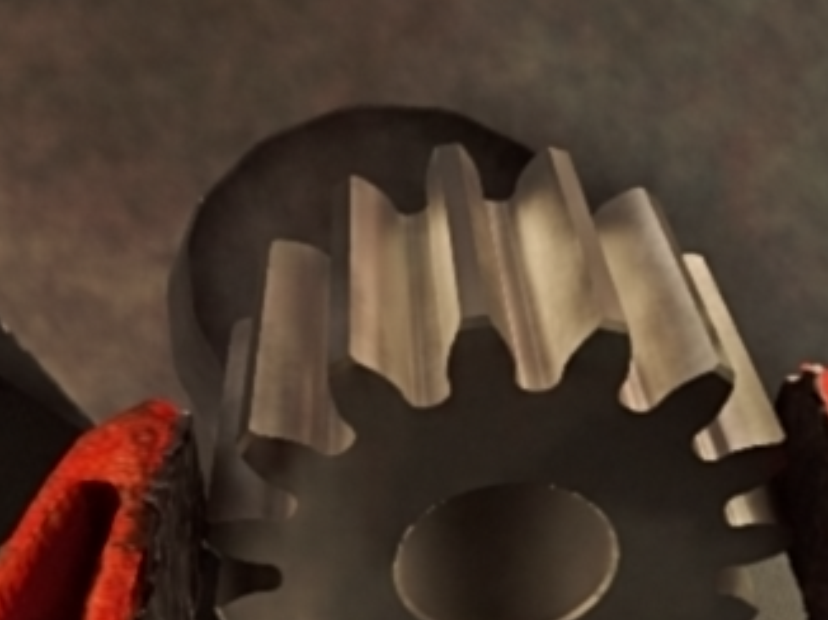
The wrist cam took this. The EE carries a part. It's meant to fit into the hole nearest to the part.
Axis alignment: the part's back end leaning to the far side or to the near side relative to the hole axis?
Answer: far side
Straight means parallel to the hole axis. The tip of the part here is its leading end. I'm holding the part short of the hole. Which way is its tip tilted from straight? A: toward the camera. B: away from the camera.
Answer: A
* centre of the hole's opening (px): (388, 321)
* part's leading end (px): (477, 361)
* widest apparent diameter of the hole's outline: 442 px
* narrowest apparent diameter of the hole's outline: 408 px
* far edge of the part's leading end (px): (497, 536)
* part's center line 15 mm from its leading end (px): (493, 472)
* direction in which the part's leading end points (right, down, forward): [-0.01, -0.39, 0.92]
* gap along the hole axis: 1.32 cm
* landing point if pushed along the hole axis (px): (465, 308)
